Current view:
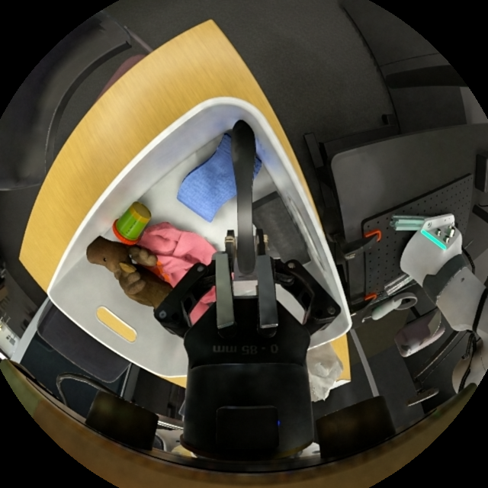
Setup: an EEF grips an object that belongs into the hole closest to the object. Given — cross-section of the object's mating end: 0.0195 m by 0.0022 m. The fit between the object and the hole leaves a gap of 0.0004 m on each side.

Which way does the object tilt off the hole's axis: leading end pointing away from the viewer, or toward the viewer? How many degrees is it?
6 degrees away
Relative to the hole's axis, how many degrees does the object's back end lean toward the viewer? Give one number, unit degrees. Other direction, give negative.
+6
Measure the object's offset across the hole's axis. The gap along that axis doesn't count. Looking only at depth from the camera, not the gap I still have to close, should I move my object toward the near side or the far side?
Toward the near side.
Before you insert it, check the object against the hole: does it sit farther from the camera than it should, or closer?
Farther
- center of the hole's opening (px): (247, 276)
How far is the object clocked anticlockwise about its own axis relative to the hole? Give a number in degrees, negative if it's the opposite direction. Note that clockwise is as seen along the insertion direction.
-1
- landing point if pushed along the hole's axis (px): (246, 274)
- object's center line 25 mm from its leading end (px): (246, 258)
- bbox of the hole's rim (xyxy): [238, 275, 255, 277]
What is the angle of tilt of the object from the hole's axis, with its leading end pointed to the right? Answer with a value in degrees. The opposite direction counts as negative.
-1
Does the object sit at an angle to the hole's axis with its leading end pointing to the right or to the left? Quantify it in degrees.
1 degree left
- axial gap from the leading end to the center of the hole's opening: 2 mm
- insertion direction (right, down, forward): [0.05, 0.84, 0.54]
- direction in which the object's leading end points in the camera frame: [0.03, 0.78, 0.63]
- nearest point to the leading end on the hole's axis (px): (247, 275)
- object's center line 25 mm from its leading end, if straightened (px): (245, 256)
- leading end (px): (246, 273)
